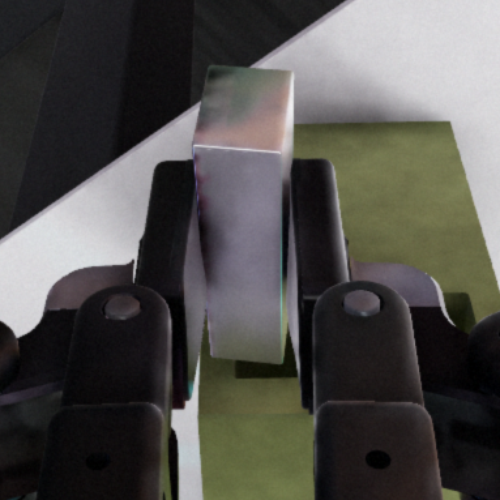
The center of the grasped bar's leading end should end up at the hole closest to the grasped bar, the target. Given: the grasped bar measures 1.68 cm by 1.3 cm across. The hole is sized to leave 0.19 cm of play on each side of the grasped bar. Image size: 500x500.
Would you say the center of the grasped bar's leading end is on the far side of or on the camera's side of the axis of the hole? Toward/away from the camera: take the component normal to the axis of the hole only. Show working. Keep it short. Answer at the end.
Leading end at (252, 321), hole at (277, 334)
Gap along the axis ≈ 5.2 mm
Pushed straight in, it lands at (252, 341)
Its miss has a component of 7.1 px towards the camera
Scale that way ≈ 4.04 px/mm
Offset = 7.1 / 4.04 = 1.8 mm
Answer: Camera's side

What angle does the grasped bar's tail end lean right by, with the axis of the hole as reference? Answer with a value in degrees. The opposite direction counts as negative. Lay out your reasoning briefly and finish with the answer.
Leading end at (252, 321)
50 mm back along its center line: (244, 143)
If it were straight, that would be at (246, 94)
The difference has a component of 2.2 px left
At about 6.51 px/mm, that's 2.2 / 6.51 = 0.3 mm
Its tail end leans asin(0.3 / 50) = 0° that way
Answer: 0

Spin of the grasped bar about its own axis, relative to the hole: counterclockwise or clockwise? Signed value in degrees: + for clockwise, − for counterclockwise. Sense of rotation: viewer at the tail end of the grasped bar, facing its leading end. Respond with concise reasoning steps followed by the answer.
Across its leading end, its midline runs from (217, 317) to (287, 325)
Matched to the hole, that would run from (216, 322) to (287, 320)
So it's rolled about 8° clockwise
Answer: 8

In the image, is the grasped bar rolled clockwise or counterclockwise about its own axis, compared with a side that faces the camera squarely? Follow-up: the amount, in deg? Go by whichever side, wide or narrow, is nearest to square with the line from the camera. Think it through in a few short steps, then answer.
Across its leading end, its midline runs from (217, 317) to (287, 325)
Square to the camera, that would run from (216, 323) to (287, 320)
So it's rolled about 9° clockwise
Answer: 9° clockwise

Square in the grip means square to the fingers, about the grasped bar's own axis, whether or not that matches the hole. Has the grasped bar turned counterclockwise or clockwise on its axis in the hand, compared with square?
Clockwise

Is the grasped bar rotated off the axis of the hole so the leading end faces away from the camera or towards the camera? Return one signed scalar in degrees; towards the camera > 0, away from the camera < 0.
-13

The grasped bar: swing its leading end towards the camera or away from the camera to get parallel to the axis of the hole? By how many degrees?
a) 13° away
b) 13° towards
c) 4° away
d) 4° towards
b
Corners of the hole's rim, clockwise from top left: (232, 295), (319, 294), (327, 377), (232, 378)
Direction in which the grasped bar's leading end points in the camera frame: [0.05, 0.70, 0.71]
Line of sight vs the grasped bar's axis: 31°
